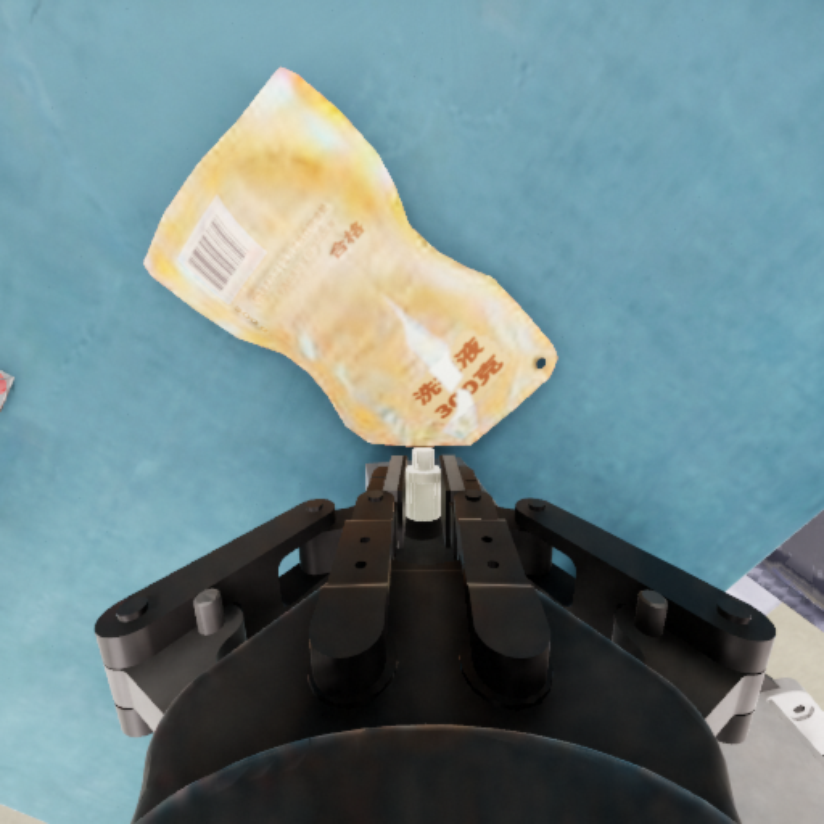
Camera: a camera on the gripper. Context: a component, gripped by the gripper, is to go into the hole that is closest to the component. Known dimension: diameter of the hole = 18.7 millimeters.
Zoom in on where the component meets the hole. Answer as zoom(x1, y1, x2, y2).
zoom(320, 420, 490, 590)
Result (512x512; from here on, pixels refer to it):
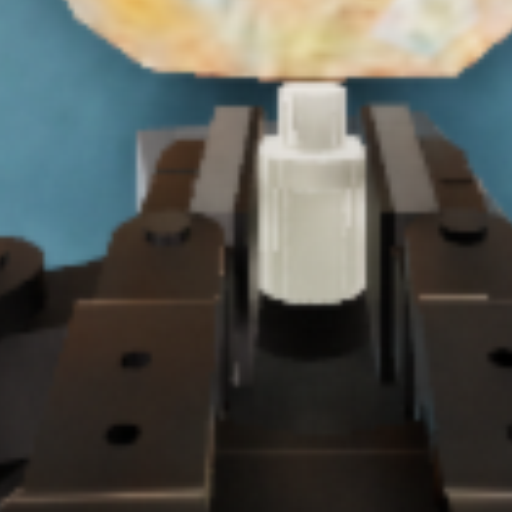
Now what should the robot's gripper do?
Tilt the component's back end 13° nearer to the camera, pivoting on its leading end. Shift the component 2 mm nearer to the camera. Then slide it straight in.
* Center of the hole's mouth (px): (307, 318)
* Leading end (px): (311, 287)
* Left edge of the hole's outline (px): (238, 315)
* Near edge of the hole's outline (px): (306, 361)
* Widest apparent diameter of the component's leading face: 107 px
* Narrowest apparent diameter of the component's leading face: 37 px
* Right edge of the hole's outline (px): (376, 320)
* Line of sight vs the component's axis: 71°
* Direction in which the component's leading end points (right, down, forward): [-0.01, 1.00, 0.06]
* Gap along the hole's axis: 4 mm
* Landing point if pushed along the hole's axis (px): (310, 309)
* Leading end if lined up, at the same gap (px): (307, 295)
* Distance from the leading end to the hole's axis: 2 mm
